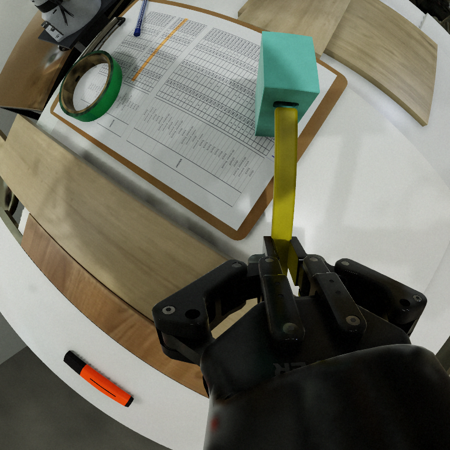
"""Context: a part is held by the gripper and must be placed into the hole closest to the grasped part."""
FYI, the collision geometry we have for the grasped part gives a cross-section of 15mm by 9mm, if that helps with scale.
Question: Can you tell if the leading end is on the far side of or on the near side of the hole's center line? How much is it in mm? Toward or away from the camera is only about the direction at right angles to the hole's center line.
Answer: far side, 2.2 mm
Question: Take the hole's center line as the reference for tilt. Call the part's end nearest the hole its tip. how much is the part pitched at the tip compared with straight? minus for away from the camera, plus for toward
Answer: +14°
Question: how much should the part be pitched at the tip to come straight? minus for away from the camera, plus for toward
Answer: -14°
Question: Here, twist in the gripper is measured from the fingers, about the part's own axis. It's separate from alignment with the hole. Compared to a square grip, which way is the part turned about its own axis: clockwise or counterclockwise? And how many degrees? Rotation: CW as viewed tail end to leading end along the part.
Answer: 0°
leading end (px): [285, 108]
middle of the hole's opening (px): [285, 105]
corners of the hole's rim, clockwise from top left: [274, 100], [300, 103], [296, 109], [272, 107]
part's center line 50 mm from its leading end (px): [284, 180]
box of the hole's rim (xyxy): [272, 100, 300, 109]
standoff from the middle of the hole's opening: 1.2 mm
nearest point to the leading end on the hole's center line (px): [285, 106]
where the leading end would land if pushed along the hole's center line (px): [285, 106]
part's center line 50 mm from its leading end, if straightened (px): [286, 181]
